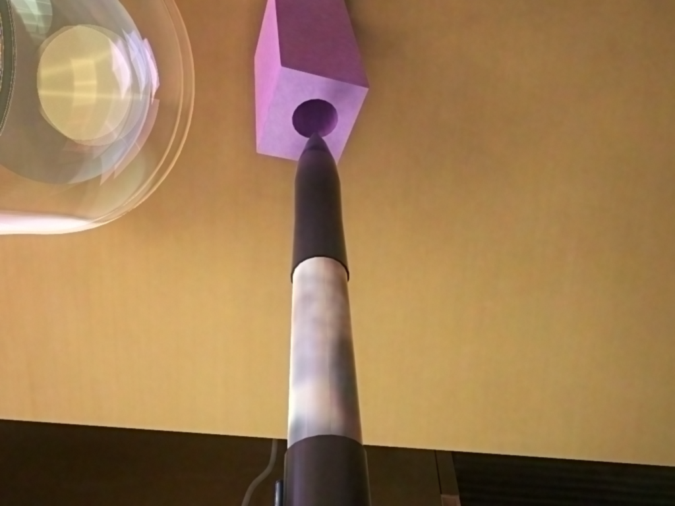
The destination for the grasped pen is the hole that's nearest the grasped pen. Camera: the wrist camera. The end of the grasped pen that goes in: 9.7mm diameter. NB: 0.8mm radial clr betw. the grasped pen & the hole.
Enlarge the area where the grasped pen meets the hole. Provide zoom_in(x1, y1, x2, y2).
zoom_in(200, 70, 380, 250)
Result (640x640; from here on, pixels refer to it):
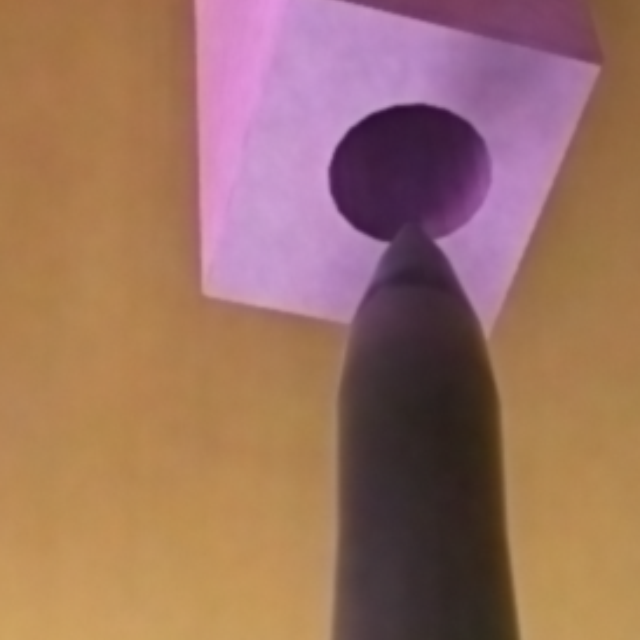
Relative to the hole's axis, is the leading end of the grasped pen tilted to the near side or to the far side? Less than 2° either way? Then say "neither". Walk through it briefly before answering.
Leading end at (412, 230)
30 mm back along its center line: (421, 485)
If it were straight, that would be at (459, 544)
The difference has a component of 58.6 px to the near side
At about 12.76 px/mm, that's 58.6 / 12.76 = 4.6 mm
Its tail end leans asin(4.6 / 30) = 9° that way, so its leading end points to the far side
Final answer: far side
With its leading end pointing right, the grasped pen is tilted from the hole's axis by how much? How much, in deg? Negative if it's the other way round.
+3
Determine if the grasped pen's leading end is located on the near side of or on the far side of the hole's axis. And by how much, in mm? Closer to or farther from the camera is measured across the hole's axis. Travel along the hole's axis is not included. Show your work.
Leading end at (412, 230), hole at (410, 176)
Gap along the axis ≈ 6.2 mm
Pushed straight in, it lands at (404, 178)
Its miss has a component of 0.8 px to the far side
Scale that way ≈ 12.23 px/mm
Offset = 0.8 / 12.23 = 0.1 mm
Final answer: 0.1 mm to the far side
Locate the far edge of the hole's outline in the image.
(420, 243)
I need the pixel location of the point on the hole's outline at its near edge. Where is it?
(399, 104)
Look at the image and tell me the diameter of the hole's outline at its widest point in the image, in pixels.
164
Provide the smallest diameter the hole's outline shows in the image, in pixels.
139
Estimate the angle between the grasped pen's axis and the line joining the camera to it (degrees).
27
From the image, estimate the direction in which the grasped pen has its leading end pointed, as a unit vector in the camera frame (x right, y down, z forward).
[-0.05, -0.64, 0.76]
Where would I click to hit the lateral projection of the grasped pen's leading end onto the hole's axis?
(418, 229)
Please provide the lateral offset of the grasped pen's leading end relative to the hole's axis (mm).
0.5
